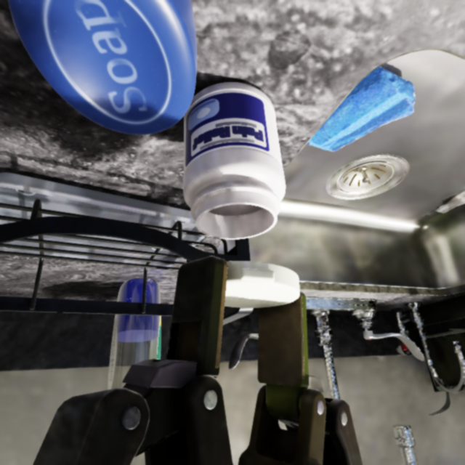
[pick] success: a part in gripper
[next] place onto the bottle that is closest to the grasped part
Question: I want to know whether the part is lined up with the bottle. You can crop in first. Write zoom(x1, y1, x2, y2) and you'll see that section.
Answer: zoom(190, 140, 350, 300)
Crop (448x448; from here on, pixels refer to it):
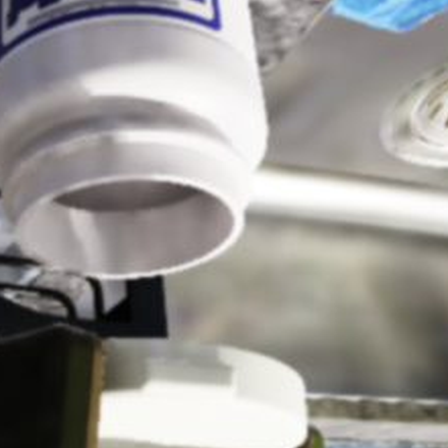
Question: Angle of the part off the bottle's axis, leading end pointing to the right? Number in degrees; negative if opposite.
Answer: 5
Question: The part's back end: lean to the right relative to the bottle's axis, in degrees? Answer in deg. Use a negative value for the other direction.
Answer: -5
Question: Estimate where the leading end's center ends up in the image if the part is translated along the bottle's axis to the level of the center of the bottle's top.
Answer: (139, 219)
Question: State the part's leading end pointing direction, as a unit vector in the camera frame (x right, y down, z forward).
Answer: [0.03, -0.91, 0.41]
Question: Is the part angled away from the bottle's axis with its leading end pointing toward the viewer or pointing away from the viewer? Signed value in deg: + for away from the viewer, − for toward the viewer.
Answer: 0
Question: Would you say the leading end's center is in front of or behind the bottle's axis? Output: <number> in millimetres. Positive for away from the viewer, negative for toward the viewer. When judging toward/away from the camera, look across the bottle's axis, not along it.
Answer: -4.4
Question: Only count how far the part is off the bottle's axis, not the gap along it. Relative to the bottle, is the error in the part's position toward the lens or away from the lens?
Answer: Toward the lens
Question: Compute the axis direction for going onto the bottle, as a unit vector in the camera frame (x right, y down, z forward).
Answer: [-0.06, -0.91, 0.42]
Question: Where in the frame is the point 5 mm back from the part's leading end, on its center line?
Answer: (152, 421)
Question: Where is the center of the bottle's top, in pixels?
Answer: (129, 232)
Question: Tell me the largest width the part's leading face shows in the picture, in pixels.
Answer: 299 px
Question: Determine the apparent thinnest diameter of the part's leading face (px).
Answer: 88 px
